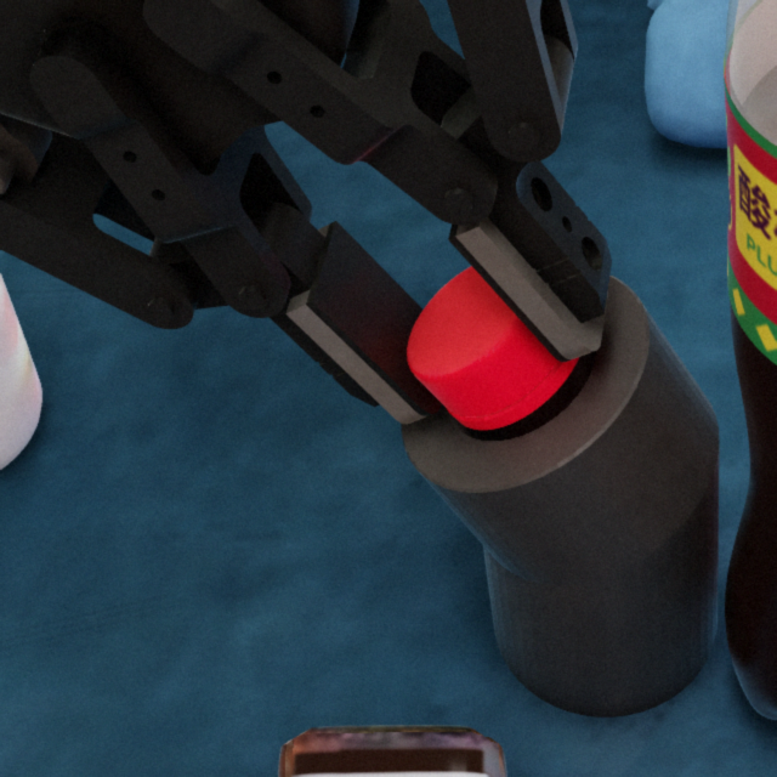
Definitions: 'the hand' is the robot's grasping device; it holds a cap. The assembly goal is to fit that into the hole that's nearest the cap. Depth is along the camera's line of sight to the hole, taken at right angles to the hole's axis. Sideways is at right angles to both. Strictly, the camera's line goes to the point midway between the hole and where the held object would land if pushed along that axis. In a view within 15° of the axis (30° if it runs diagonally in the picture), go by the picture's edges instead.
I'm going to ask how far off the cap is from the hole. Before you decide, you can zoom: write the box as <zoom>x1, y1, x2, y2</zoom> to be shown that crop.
<zoom>410, 230, 700, 520</zoom>
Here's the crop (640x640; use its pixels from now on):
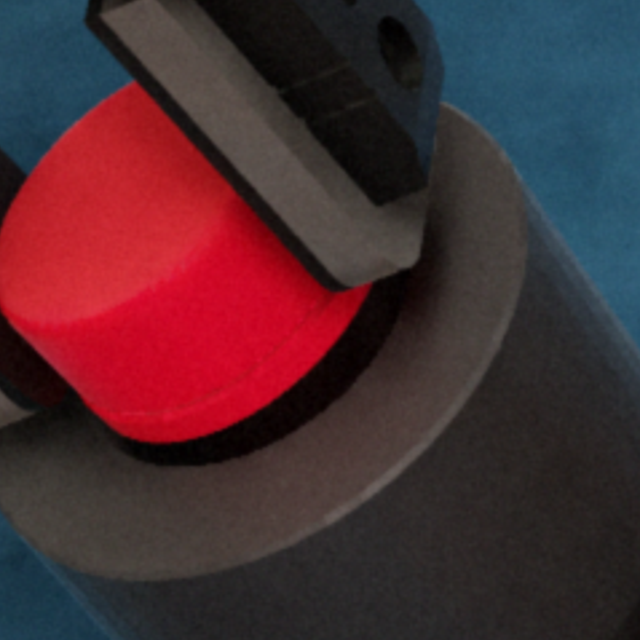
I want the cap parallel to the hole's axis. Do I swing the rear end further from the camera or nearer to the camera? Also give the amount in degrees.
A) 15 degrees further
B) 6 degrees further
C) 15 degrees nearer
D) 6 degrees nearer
D
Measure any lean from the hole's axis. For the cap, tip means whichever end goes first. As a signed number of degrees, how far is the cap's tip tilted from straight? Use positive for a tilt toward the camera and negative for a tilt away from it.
+6°
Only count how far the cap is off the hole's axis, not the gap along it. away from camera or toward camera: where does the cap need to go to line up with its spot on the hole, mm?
away from camera, 1.4 mm
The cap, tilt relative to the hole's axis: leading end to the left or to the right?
Right
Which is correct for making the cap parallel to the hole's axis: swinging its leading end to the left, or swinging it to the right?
Left
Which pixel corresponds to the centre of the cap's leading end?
(237, 301)
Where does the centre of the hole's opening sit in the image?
(242, 320)
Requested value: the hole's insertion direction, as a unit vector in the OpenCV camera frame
[0.51, 0.60, 0.62]
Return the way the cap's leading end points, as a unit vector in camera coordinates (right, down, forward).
[0.61, 0.60, 0.52]
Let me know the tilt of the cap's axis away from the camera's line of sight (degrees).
56
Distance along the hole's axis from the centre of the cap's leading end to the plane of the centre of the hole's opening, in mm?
3.2 mm
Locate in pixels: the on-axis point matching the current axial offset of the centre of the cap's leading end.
(224, 298)
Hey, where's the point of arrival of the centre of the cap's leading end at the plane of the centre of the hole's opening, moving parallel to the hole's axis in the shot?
(254, 324)
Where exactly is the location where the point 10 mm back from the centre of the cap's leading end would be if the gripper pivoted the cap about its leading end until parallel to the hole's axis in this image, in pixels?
(182, 231)
